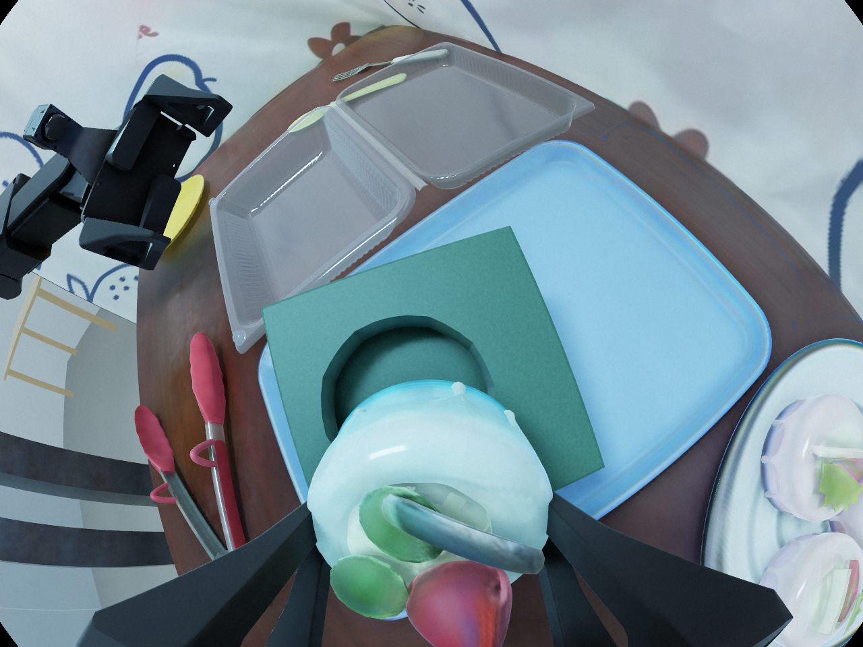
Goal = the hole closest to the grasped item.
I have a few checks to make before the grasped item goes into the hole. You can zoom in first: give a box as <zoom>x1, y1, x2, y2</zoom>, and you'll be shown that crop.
<zoom>140, 137, 650, 647</zoom>
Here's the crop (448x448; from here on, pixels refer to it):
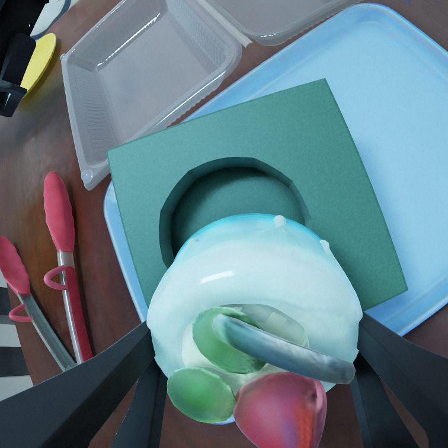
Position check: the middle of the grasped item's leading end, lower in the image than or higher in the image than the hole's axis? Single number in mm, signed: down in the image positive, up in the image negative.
24.4
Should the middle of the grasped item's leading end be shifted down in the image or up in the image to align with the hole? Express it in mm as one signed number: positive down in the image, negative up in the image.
-24.4
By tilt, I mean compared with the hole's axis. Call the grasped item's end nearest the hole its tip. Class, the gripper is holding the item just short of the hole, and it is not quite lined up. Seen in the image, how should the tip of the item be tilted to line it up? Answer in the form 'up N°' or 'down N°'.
down 23°
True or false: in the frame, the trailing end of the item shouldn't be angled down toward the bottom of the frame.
True
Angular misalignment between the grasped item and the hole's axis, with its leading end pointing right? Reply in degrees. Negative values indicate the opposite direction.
-1
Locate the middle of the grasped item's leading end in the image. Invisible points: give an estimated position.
(254, 293)
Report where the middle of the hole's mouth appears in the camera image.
(233, 232)
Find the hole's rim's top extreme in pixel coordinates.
(234, 155)
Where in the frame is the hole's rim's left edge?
(157, 230)
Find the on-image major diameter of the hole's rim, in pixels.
154 px
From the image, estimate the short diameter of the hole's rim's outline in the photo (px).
151 px
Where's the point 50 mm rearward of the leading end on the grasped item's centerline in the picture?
(255, 395)
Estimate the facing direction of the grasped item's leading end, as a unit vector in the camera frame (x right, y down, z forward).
[0.00, -0.17, 0.99]
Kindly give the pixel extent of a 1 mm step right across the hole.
2.3
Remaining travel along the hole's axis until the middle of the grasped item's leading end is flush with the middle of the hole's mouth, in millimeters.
Can't tell exactly when looking along the axis: roughly 5 to 20 mm. A side view would settle it.
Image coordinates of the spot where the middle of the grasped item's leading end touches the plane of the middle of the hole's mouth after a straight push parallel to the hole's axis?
(255, 287)
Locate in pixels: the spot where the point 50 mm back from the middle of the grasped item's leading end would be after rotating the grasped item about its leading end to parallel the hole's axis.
(251, 329)
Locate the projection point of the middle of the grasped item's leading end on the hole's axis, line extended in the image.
(230, 231)
